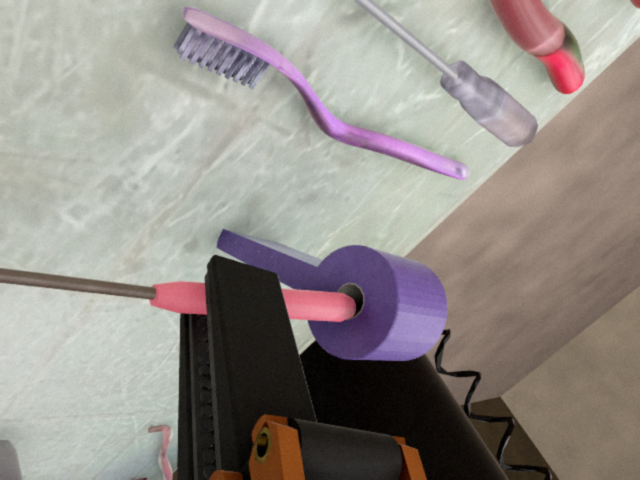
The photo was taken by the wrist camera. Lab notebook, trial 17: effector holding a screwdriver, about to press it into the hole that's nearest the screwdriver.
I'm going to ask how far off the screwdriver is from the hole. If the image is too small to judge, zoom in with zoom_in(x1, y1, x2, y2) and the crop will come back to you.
zoom_in(260, 230, 400, 370)
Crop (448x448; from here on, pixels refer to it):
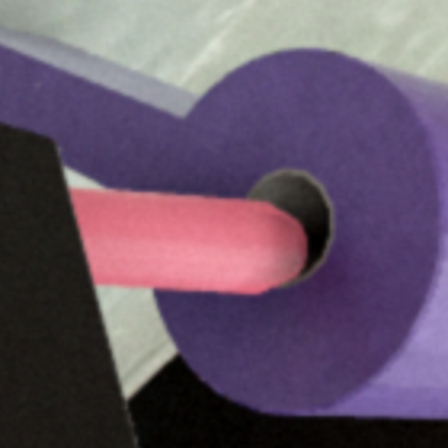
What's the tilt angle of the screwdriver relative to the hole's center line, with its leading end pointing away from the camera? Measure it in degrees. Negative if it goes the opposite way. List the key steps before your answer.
If it were straight, the screwdriver would be seen about 36° from end-on
It's seen about 46° from end-on
Its tail end leans 46 - 36 = 10° away from the camera, so its leading end points toward the camera
Final answer: -10
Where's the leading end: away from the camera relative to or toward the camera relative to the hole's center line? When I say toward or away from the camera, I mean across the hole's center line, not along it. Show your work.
Leading end at (285, 249), hole at (284, 227)
Gap along the axis ≈ 2.9 mm
Pushed straight in, it lands at (300, 251)
Its miss has a component of 19.1 px toward the camera
Scale that way ≈ 7.36 px/mm
Offset = 19.1 / 7.36 = 2.6 mm
Final answer: Toward
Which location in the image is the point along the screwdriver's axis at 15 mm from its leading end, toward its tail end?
(181, 240)
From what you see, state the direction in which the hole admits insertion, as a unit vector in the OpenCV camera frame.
[0.62, 0.17, 0.77]
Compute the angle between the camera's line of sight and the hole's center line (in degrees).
36
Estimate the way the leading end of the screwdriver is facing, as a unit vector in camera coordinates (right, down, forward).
[0.75, 0.14, 0.64]
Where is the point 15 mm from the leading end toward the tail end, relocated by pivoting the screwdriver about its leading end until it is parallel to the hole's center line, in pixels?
(200, 237)
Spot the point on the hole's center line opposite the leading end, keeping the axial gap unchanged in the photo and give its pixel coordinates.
(269, 225)
